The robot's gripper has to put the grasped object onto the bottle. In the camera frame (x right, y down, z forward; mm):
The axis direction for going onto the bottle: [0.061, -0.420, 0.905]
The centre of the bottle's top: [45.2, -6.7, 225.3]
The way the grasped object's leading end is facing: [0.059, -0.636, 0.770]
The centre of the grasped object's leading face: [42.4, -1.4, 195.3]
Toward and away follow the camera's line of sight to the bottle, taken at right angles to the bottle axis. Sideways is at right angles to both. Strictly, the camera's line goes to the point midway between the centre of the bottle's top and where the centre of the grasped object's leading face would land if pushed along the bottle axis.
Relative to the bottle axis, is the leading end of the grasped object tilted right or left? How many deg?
5 degrees right
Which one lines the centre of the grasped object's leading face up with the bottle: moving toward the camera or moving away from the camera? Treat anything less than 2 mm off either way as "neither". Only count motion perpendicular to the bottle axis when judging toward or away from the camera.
Away
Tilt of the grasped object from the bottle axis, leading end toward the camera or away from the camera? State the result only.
Toward
